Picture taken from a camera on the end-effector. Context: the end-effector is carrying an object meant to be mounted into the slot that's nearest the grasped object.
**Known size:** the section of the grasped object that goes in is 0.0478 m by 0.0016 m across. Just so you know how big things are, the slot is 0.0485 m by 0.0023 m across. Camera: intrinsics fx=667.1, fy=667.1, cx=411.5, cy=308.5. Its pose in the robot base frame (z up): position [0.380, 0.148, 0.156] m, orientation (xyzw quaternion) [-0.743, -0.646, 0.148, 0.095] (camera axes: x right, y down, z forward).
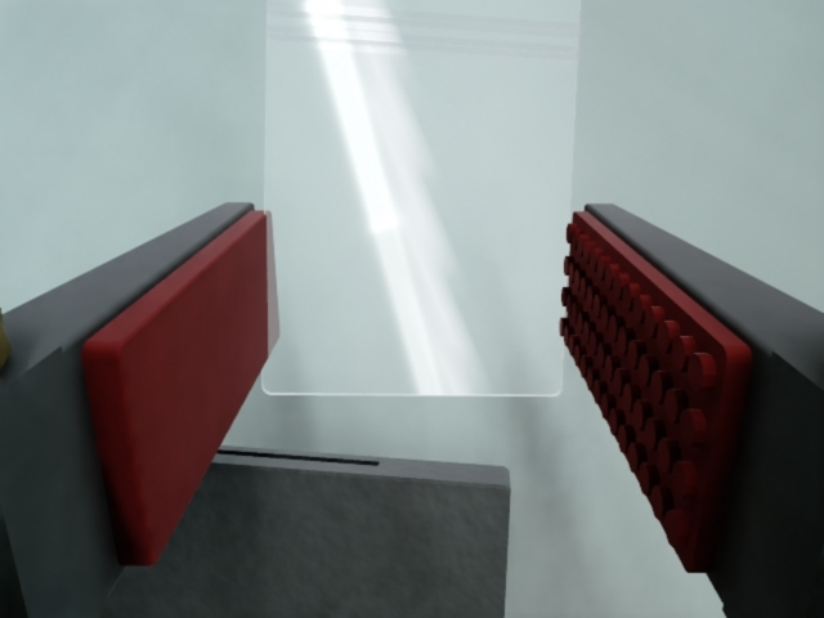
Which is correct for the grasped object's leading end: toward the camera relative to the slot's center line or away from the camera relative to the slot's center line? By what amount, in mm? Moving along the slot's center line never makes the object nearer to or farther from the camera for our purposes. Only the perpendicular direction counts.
Toward, 7 mm
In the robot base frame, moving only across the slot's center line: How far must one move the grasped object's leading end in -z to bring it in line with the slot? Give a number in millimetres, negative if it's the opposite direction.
0
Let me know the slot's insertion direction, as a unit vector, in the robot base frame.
[0.90, -0.19, -0.39]
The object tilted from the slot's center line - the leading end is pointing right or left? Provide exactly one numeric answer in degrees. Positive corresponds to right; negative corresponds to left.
0.6
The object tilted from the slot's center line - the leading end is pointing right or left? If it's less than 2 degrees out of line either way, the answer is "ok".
ok
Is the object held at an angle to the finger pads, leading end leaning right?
No
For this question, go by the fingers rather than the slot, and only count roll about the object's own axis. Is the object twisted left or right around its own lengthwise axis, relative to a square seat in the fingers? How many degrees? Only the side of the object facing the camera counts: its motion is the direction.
Right, 7.6 degrees
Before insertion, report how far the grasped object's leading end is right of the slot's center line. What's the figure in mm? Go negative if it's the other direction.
29
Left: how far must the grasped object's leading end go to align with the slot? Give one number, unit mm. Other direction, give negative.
29
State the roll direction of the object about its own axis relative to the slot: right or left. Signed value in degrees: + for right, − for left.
13.7
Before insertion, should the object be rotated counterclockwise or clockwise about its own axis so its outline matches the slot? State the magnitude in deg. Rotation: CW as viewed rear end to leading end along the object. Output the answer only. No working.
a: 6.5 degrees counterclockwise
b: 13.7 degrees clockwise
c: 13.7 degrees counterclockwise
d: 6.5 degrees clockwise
b
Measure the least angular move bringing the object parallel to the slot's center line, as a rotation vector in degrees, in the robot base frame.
[0, -1, 0]
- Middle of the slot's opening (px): (234, 452)
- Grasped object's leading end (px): (415, 394)
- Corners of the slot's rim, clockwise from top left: (92, 444), (100, 440), (380, 461), (377, 465)
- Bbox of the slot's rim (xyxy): [92, 440, 380, 465]
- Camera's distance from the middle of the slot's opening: 11.6 cm
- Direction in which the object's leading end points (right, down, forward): [-0.03, 1.00, 0.08]
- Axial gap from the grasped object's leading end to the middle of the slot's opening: 12 mm
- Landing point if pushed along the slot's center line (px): (412, 466)
